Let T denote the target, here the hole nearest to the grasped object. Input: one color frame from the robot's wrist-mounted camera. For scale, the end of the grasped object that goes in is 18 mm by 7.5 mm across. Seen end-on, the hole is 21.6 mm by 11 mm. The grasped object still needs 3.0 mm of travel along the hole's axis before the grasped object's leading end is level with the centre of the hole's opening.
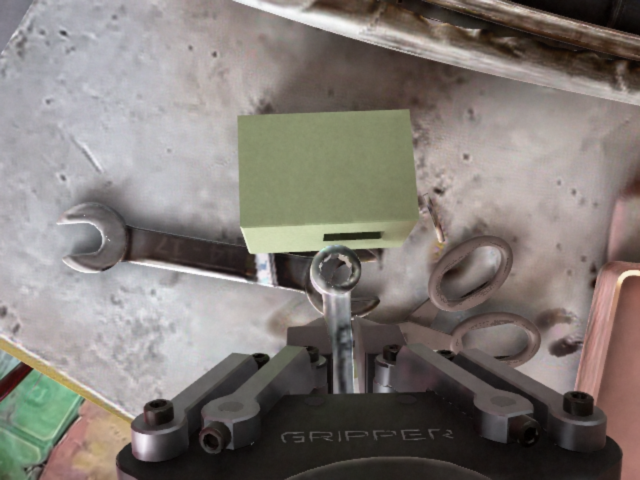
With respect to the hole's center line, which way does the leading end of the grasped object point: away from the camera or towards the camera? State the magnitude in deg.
0°

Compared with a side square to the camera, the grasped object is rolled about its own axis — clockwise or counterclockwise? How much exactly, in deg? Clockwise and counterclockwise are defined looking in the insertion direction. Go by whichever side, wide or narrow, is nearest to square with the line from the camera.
Clockwise, 6°

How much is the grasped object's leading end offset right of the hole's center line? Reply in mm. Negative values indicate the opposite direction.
-7

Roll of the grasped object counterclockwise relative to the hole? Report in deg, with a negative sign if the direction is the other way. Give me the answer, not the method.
-3

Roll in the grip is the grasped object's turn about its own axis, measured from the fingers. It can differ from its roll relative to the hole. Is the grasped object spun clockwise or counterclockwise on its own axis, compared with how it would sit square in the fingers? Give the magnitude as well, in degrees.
Clockwise, 3°

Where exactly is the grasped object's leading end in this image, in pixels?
[334, 246]

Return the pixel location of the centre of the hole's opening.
[353, 236]

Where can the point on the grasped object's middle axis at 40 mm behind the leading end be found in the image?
[341, 358]

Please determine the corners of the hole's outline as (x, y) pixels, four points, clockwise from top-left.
[324, 233], [385, 231], [381, 238], [322, 241]

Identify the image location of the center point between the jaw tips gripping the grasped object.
[337, 320]

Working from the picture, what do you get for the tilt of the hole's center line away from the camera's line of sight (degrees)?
76°

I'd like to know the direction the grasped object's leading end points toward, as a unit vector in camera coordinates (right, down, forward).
[-0.05, -0.97, 0.24]

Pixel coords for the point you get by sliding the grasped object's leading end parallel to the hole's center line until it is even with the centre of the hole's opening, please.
[334, 238]

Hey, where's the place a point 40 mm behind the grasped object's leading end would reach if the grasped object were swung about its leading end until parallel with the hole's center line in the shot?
[341, 358]

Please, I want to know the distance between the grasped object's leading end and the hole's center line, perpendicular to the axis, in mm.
7 mm
